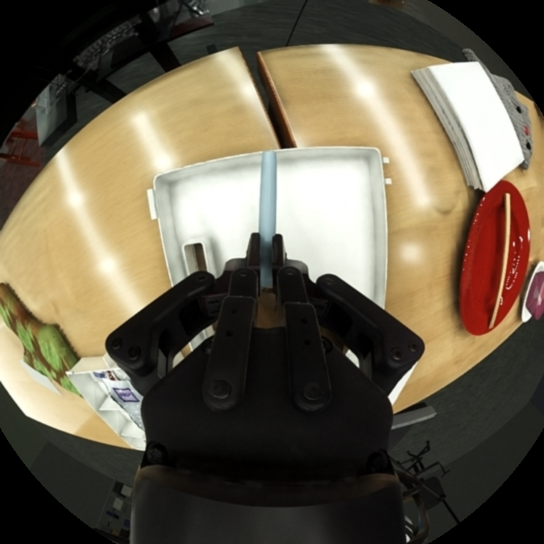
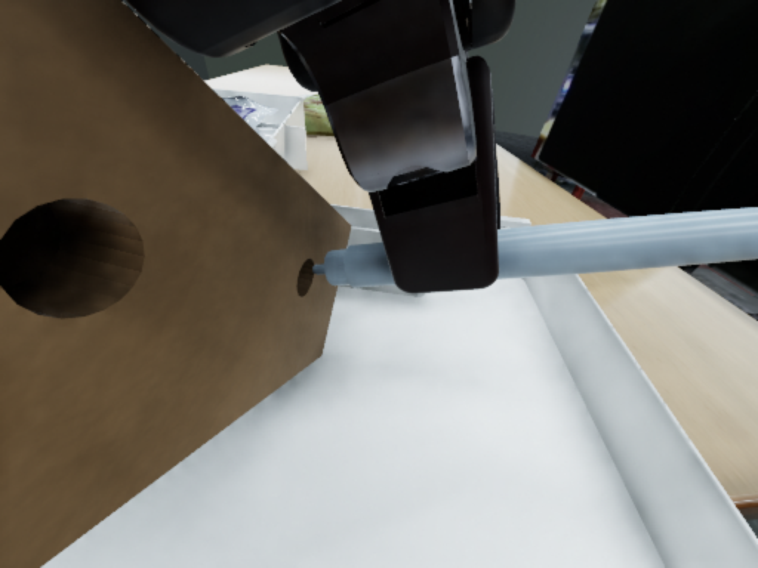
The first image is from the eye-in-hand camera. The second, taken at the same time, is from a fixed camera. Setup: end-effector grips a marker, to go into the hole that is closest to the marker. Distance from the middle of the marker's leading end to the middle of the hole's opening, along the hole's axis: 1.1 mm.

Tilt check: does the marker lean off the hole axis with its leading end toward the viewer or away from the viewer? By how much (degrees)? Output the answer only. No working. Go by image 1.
away, 21°

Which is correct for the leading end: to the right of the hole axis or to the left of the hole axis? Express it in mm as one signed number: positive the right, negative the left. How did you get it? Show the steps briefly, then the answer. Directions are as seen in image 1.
Leading end at [265, 289], hole at [268, 290]
Gap along the axis ≈ 1.1 mm
Pushed straight in, it lands at [265, 291]
Its miss has a component of 2.9 px to the left
Scale that way ≈ 1.3 px/mm
Offset = 2.9 / 1.3 = 2.2 mm
So: -2.2

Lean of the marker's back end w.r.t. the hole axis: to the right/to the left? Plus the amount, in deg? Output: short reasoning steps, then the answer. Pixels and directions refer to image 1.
Leading end at [265, 289]
50 mm back along its center line: [267, 230]
If it were straight, that would be at [266, 223]
The difference has a component of 1.4 px to the right
At about 1.5 px/mm, that's 1.4 / 1.5 = 0.9 mm
Its back end leans asin(0.9 / 50) = 1° that way, so its leading end points to the left
So: right, 1°
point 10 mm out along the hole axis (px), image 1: [268, 278]
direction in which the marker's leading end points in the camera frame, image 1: [-0.04, 0.80, 0.60]
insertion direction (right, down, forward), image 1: [-0.01, 0.96, 0.28]
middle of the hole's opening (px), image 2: [306, 277]
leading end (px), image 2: [312, 269]
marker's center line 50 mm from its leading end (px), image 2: [507, 254]
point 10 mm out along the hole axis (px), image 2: [340, 285]
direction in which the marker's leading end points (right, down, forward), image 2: [-0.93, 0.05, 0.36]
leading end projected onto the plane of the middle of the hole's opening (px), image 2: [309, 269]

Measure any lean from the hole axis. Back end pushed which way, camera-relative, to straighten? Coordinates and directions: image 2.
Away from the camera.
